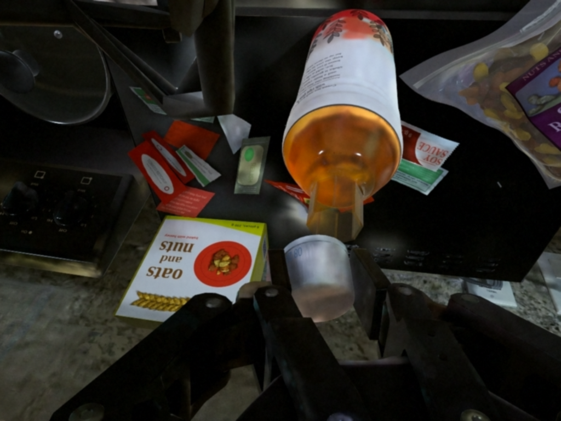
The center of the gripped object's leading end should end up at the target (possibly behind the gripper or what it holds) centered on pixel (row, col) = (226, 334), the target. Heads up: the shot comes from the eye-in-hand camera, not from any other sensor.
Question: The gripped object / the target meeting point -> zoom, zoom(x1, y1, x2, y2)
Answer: zoom(250, 150, 420, 320)
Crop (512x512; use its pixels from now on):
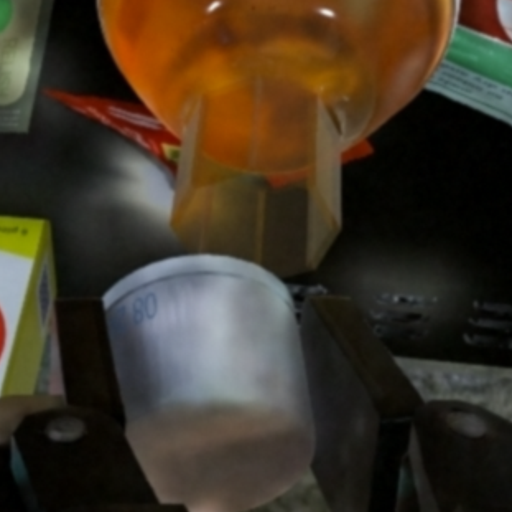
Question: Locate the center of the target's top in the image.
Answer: [253, 228]
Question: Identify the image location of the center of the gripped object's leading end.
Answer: [193, 324]
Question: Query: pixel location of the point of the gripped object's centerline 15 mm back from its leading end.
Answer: [202, 406]
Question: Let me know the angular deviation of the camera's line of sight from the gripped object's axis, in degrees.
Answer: 50
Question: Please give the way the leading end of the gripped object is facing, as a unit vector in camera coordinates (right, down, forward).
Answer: [-0.03, -0.68, 0.74]
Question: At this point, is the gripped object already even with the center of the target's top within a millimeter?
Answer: no
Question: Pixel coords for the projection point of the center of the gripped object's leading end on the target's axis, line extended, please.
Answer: [250, 288]
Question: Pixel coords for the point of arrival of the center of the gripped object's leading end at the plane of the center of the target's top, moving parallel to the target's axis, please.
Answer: [198, 265]
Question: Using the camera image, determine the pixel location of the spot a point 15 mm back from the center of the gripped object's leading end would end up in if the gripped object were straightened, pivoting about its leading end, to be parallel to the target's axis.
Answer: [184, 407]
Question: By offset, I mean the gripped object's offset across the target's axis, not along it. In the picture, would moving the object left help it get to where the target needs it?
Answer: No
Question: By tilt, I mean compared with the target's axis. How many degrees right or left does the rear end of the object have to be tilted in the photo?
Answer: 10° left.
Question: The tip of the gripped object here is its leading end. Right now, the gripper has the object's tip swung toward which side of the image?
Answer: Left
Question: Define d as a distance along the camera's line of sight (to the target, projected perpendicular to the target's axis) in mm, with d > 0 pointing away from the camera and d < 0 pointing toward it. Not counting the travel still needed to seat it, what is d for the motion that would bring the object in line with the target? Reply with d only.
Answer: -9
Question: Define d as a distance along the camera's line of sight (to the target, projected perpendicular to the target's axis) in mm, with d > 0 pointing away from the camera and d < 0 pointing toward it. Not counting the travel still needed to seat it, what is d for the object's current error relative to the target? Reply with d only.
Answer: 9
